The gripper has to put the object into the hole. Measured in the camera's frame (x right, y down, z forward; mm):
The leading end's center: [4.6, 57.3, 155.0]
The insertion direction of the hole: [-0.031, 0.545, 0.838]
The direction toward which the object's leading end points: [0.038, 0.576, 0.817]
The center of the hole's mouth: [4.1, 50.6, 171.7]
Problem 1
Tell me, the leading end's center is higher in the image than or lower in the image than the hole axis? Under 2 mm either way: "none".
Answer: Lower
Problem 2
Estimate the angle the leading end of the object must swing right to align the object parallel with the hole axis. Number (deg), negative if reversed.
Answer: -4
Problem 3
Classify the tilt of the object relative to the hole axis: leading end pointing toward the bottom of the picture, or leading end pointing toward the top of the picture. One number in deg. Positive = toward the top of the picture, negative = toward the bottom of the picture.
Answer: -2
